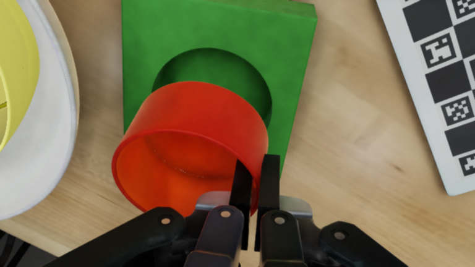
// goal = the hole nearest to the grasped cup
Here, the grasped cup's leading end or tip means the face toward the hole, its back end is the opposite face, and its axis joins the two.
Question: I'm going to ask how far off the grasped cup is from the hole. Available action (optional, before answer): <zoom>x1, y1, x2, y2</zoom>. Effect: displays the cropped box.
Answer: <zoom>80, 0, 310, 230</zoom>
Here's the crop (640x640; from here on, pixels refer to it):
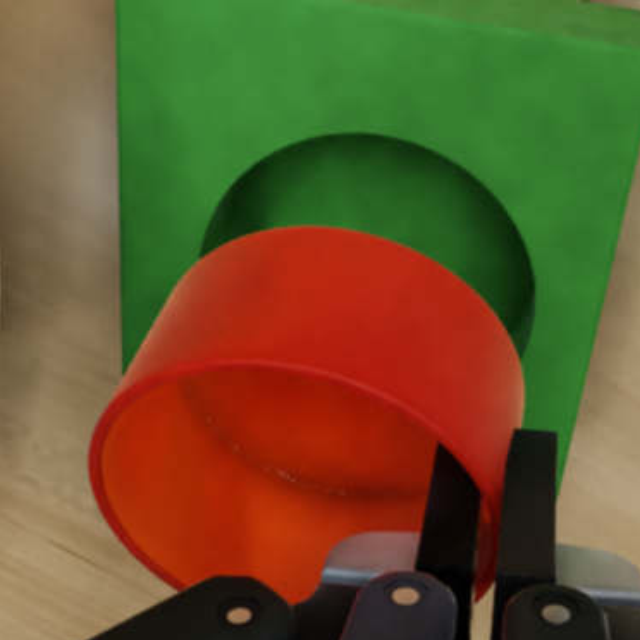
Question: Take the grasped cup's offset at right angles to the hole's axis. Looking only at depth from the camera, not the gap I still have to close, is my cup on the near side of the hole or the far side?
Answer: It's on the near side.
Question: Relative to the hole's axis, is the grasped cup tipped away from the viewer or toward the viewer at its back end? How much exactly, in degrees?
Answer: away, 12.7°
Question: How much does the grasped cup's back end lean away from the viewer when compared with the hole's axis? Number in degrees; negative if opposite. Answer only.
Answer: 12.7
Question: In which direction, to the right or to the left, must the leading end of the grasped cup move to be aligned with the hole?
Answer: left
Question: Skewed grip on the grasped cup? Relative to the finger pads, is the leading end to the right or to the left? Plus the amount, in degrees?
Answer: right, 3.0°
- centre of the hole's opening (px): [365, 298]
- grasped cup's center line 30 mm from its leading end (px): [299, 502]
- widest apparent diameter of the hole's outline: 341 px
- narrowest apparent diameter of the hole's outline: 299 px
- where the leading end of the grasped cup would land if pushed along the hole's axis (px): [373, 287]
